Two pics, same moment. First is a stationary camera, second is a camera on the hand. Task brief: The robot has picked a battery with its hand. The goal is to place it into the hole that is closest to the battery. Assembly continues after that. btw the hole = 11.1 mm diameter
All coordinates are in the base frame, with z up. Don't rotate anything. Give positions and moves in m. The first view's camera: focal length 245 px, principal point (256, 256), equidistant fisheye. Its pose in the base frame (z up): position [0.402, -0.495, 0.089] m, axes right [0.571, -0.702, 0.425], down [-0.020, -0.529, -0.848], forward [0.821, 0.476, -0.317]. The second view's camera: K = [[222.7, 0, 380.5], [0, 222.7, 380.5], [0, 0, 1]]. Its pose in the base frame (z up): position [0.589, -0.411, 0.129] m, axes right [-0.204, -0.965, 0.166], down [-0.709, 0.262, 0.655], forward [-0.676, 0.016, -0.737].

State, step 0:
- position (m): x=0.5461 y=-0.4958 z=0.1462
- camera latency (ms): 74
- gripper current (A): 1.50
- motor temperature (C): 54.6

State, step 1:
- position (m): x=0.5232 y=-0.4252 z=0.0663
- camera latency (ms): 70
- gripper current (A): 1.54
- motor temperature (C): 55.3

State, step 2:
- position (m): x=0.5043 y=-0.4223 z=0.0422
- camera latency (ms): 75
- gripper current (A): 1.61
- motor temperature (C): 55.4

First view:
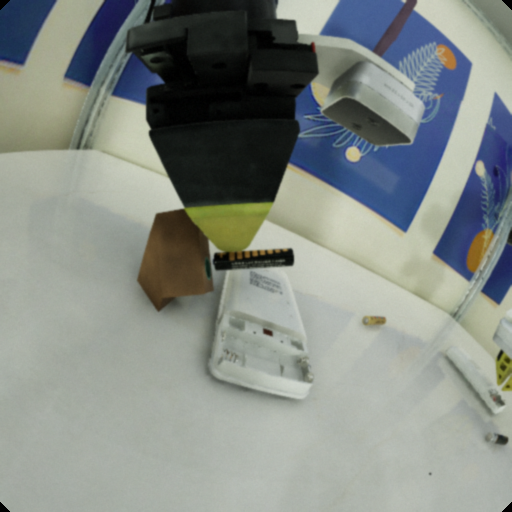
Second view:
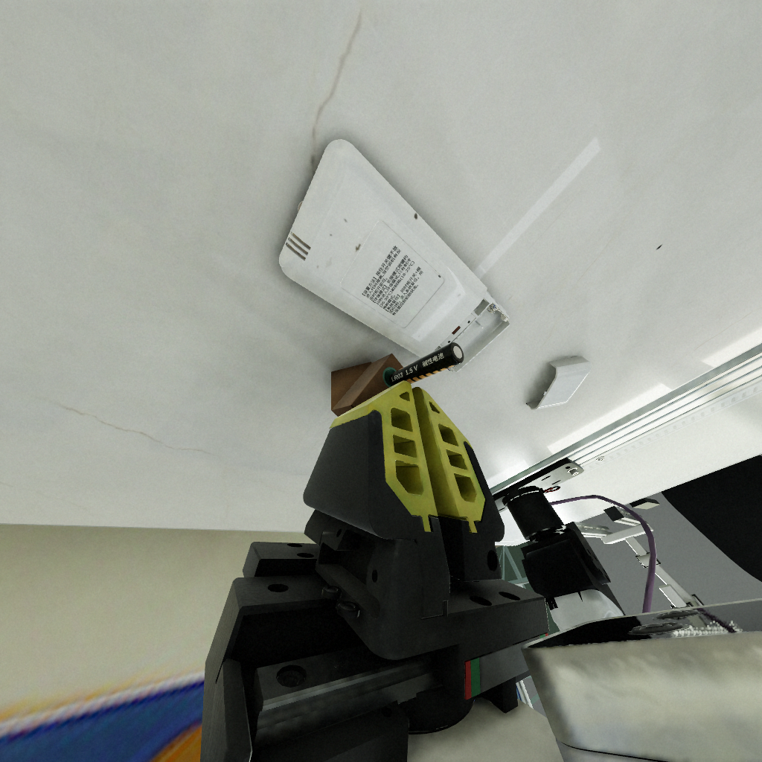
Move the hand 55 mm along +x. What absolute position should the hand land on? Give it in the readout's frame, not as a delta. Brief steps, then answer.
Now at x=0.5043 y=-0.4223 z=0.0422
Move by x=0.0550 y=0.0000 z=0.0000
x: 0.5043 + 0.0550 = 0.5593
y: -0.4223 + 0.0000 = -0.4223
z: 0.0422 + 0.0000 = 0.0422
Answer: x=0.5593 y=-0.4223 z=0.0422
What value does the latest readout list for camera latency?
75 ms
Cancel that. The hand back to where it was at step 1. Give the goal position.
x=0.5232 y=-0.4252 z=0.0663
